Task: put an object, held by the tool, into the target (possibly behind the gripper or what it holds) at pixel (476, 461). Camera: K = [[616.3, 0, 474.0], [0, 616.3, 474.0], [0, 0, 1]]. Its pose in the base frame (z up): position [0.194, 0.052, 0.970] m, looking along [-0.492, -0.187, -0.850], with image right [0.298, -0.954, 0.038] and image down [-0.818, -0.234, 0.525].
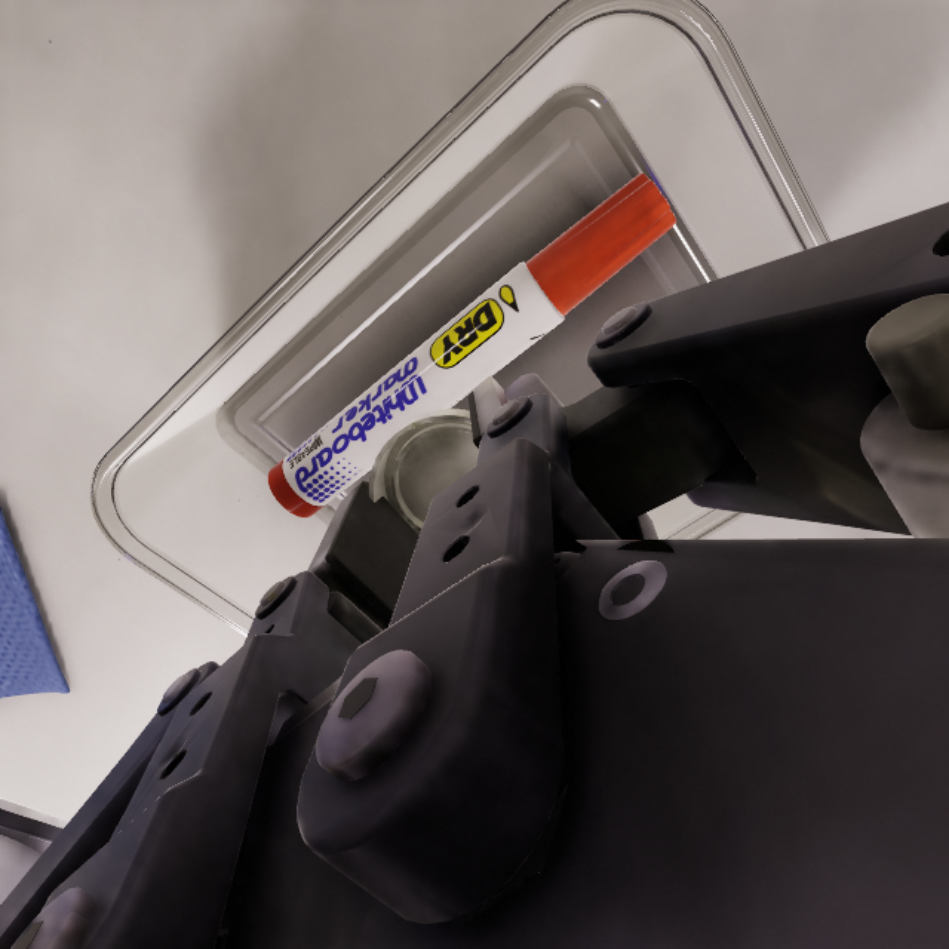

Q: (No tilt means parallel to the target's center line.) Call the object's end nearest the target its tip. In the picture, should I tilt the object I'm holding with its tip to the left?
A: Yes

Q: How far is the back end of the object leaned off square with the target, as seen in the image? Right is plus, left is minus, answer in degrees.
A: -3°
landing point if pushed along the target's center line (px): [451, 463]

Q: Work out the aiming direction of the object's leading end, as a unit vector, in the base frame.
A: [-0.24, -0.14, -0.96]
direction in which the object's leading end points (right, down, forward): [0.03, -0.27, 0.96]

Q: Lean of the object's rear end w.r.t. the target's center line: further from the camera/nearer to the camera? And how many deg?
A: 16 deg nearer
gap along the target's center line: 7 mm

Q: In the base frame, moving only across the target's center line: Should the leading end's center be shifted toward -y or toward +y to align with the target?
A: -y
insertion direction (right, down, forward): [-0.04, -0.52, 0.85]

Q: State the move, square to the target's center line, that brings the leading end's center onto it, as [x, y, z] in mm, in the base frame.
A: [2.1, -5.4, 0.0]

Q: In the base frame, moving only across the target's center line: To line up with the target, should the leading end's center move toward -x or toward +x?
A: +x
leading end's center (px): [452, 479]
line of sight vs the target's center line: 31 deg
